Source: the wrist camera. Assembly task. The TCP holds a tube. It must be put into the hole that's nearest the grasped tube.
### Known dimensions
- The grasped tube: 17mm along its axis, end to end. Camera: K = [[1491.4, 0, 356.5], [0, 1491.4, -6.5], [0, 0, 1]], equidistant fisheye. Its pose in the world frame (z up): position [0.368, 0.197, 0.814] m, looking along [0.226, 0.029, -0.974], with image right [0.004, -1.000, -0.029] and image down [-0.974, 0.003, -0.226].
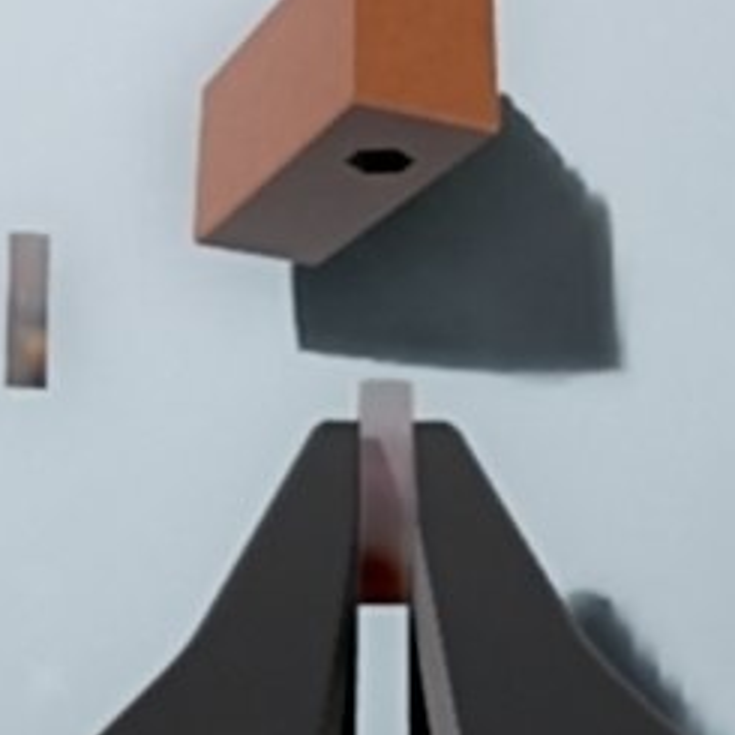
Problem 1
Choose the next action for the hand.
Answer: Tilt the tube's tail end 6° nearer to the camera, pivoting on its leading end. Move the tube 0.5 mm to the left and 2.3 mm nearer to the camera. Then guide it straight in.

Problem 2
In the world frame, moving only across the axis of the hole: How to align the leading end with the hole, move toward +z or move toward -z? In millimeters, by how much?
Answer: 2.2 mm +z

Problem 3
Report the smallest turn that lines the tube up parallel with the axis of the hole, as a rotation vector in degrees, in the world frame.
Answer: [0, 6, 0]

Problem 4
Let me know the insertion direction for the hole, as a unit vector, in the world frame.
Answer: [0.96, 0.00, -0.29]
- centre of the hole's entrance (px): (380, 161)
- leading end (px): (385, 383)
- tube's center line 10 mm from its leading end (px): (384, 514)
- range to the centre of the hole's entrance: 11.7 cm
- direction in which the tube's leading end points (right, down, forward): [0.01, -0.92, 0.40]
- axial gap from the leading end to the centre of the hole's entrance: 17.3 mm
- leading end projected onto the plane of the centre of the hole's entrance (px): (386, 173)
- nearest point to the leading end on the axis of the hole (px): (378, 375)
